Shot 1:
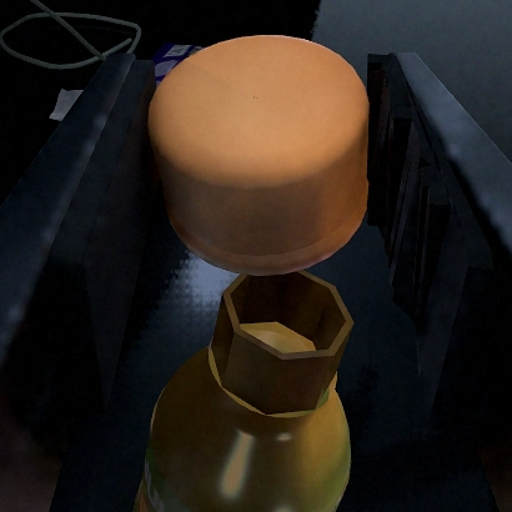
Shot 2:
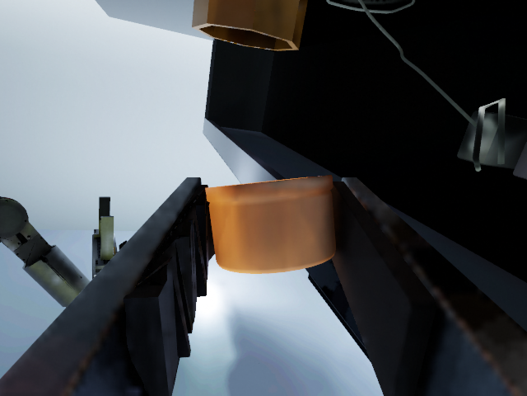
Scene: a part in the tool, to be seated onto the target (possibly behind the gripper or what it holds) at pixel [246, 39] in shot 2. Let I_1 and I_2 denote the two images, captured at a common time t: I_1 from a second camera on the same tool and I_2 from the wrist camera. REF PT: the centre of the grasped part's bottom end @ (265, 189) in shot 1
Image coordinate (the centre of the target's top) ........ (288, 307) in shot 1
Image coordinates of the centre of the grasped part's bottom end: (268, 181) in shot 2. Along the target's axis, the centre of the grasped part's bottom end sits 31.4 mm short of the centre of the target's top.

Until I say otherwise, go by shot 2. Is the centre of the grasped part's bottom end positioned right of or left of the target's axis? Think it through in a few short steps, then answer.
Leading end at (268, 181), target at (246, 39)
Gap along the axis ≈ 31.4 mm
Pushed straight on, it lands at (293, 42)
Its miss has a component of 47.2 px right
Scale that way ≈ 4.42 px/mm
Offset = 47.2 / 4.42 = 10.7 mm
Final answer: right

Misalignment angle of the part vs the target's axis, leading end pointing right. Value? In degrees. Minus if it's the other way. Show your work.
Leading end at (268, 181)
10 mm back along its center line: (272, 221)
If it were straight, that would be at (261, 218)
The difference has a component of 10.3 px right
At about 3.93 px/mm, that's 10.3 / 3.93 = 2.6 mm
Its back end leans asin(2.6 / 10) = 15° that way, so its leading end points left
Final answer: -15

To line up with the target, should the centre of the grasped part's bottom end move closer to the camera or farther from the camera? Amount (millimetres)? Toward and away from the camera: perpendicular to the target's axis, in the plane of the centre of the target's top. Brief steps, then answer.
Shot 2: leading end at (268, 181), target at (246, 39)
Shot 1: leading end at (265, 189), target at (288, 307)
Let g be the gap along the axis, d the offset away from shot 2's camera, and s the offset to the right in shot 2
s ≈ 10.7 mm
In shot 2 it looks 29.9 mm out along the axis: 0.99 g + 0.13 d - 0.01 s = 29.9
In shot 1 it looks 15.9 mm out along the axis: 0.73 g + 0.66 d - 0.17 s = 15.9
Solving: g = 31.3 mm, d = -7.8 mm
Final answer: farther, 7.8 mm

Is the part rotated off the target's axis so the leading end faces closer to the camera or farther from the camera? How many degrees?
farther, 16 deg
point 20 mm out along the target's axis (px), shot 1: (311, 225)
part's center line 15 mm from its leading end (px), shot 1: (257, 119)
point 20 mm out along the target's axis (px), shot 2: (234, 124)
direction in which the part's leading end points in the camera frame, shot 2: [-0.10, -0.99, -0.06]
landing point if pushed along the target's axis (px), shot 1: (232, 331)
